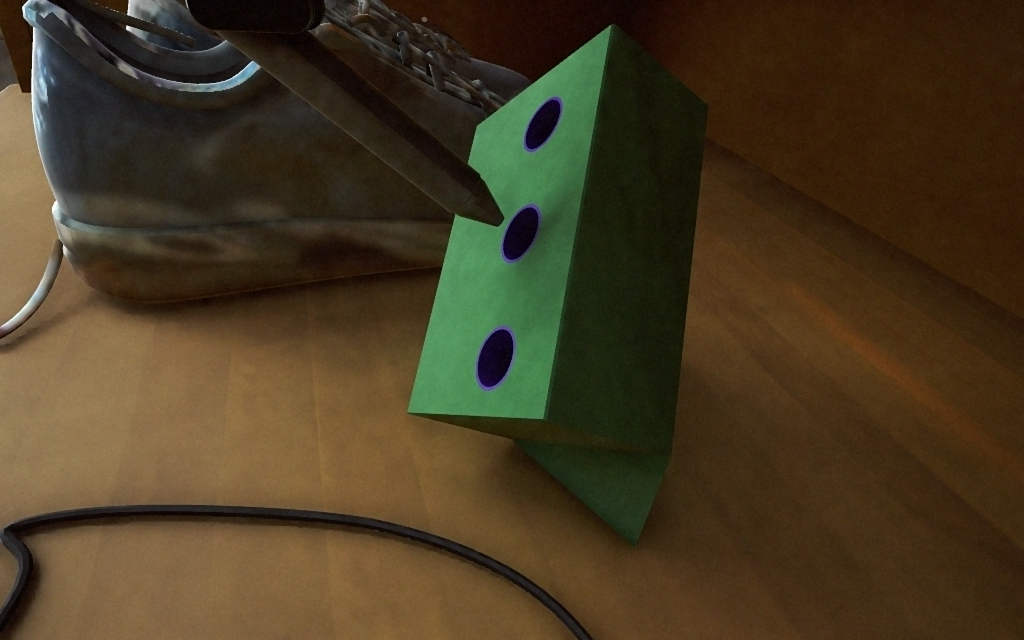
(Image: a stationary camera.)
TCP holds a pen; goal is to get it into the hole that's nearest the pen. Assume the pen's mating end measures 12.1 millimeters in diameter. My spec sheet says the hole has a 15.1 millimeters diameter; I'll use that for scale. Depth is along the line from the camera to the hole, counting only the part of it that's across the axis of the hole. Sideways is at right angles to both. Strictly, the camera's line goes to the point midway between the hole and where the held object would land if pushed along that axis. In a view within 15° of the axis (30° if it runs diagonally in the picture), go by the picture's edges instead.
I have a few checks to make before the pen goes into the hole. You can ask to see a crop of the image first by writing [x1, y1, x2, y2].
[320, 30, 600, 310]
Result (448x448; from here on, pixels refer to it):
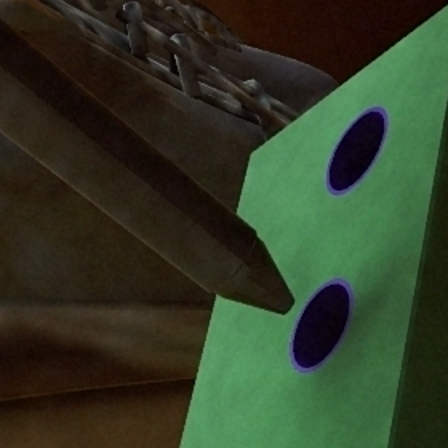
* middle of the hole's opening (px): (320, 325)
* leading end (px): (290, 308)
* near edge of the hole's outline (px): (340, 336)
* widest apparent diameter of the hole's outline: 91 px
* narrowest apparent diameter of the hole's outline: 44 px
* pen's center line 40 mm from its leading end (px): (82, 141)
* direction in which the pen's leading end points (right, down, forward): [0.74, 0.52, 0.43]
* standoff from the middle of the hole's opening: 6.5 mm
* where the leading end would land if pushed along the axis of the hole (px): (321, 324)
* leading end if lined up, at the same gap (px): (289, 310)

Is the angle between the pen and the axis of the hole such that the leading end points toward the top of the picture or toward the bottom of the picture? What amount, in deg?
down, 11 degrees

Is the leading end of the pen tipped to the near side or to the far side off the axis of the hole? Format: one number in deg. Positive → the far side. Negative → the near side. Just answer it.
-8

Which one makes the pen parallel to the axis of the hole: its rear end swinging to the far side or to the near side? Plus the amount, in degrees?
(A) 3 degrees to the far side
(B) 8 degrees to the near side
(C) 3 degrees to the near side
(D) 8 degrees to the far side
B

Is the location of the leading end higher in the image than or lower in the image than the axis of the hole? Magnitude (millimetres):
higher, 0.3 mm
